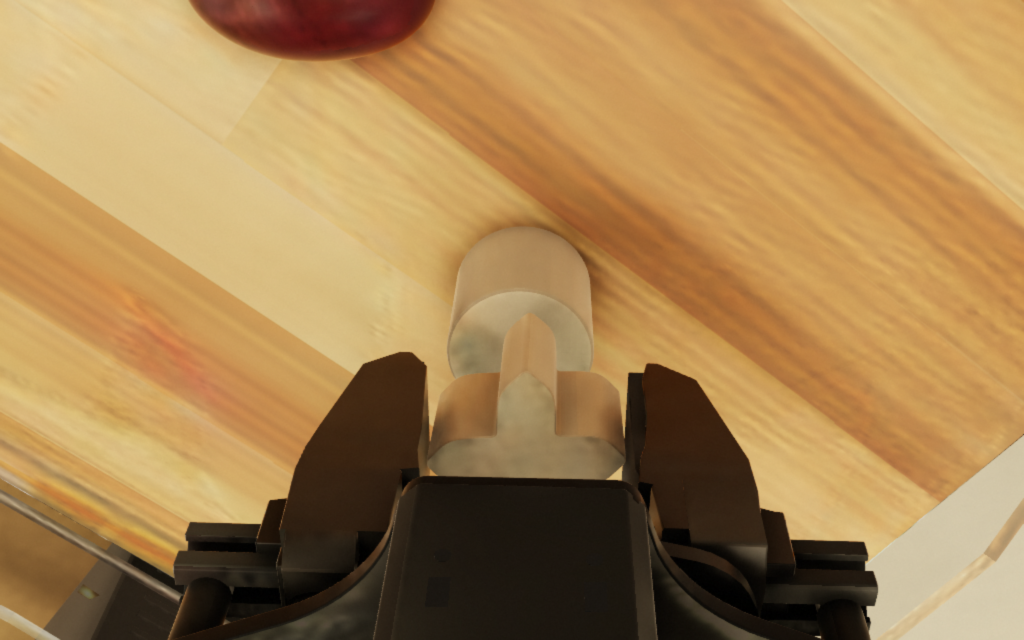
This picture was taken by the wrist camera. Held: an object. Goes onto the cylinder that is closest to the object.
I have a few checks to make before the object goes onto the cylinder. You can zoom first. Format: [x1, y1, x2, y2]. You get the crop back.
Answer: [340, 220, 700, 580]
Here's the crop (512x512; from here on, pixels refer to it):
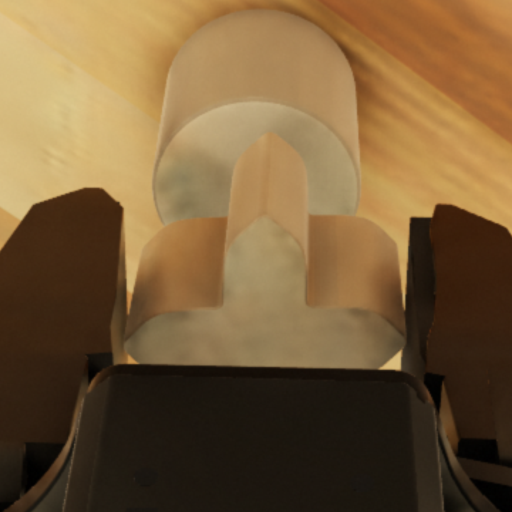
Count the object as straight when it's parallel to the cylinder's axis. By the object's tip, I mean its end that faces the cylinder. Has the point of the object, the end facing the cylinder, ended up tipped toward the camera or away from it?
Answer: Away from it
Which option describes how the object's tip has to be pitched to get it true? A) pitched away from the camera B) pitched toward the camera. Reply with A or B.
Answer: B
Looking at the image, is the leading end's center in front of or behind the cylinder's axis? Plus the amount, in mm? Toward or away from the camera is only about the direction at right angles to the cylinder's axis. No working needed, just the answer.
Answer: behind, 0.6 mm
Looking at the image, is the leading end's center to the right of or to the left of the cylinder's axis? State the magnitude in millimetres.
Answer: right, 2.0 mm
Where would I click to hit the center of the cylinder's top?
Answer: (256, 191)
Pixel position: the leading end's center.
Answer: (268, 248)
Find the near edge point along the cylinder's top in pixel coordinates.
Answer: (259, 97)
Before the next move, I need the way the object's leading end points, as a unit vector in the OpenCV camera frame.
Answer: [0.04, -0.40, 0.92]
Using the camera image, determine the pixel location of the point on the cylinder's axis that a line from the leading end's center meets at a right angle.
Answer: (253, 244)
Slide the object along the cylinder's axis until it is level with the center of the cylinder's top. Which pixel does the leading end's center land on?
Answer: (270, 195)
